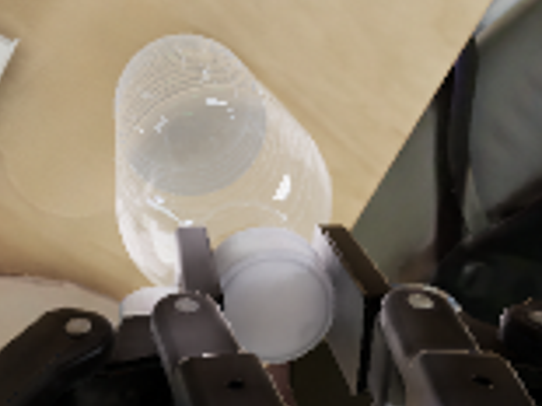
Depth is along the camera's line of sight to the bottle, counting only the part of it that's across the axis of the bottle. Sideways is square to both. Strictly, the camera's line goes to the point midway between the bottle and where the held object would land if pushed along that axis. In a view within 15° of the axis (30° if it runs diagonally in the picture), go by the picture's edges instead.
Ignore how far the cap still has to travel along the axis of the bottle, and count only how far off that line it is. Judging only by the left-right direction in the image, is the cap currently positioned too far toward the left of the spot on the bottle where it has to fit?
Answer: No

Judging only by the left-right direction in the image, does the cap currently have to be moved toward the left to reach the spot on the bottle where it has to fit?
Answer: Yes

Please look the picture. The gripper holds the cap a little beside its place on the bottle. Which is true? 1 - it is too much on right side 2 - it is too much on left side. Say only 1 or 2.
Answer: 1

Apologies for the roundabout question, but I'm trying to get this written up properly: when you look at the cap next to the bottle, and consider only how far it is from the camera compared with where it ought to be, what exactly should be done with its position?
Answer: Move it closer to the camera

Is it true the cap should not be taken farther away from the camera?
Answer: Yes
